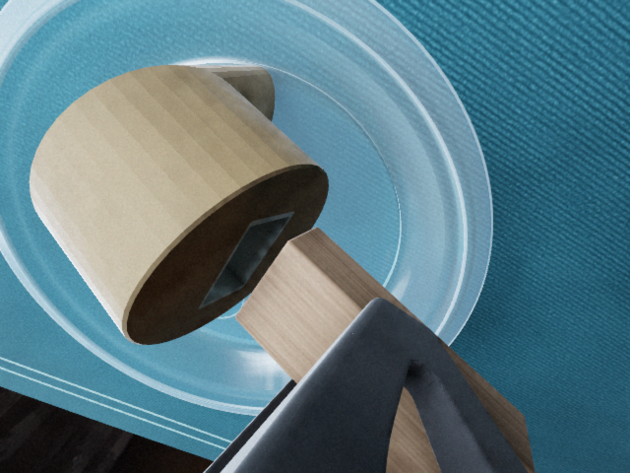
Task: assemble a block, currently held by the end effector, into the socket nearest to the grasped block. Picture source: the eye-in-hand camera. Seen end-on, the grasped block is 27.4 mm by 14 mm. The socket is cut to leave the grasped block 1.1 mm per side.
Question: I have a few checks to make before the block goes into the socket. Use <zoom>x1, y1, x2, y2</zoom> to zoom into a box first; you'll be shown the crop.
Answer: <zoom>60, 93, 440, 473</zoom>
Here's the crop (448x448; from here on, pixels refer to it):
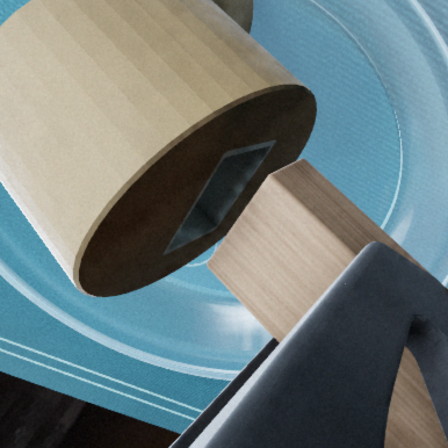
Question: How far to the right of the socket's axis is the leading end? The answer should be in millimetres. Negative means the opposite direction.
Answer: 3
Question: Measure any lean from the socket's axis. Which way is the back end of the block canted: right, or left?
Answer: It's canted right.
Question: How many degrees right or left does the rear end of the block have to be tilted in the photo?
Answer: 3° left.
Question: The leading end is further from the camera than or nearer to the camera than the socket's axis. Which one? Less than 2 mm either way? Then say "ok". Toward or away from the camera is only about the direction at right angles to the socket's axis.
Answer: nearer
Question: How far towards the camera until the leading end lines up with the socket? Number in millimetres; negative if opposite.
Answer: -7
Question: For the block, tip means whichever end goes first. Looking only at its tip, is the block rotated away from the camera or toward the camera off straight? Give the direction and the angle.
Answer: Toward the camera, 3°
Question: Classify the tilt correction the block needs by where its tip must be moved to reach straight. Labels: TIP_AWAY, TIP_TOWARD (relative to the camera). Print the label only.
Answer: TIP_AWAY
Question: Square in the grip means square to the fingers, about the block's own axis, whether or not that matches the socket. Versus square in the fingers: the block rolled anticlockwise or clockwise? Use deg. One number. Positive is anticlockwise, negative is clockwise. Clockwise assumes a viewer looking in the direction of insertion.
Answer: -1
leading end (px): (253, 211)
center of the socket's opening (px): (219, 197)
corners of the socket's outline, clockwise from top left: (224, 157), (271, 145), (216, 226), (167, 250)
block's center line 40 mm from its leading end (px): (404, 359)
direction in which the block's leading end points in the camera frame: [-0.72, -0.67, 0.18]
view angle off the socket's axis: 71°
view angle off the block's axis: 79°
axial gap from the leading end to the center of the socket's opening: 9 mm
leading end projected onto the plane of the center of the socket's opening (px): (224, 179)
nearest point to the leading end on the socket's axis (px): (246, 227)
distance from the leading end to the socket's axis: 8 mm
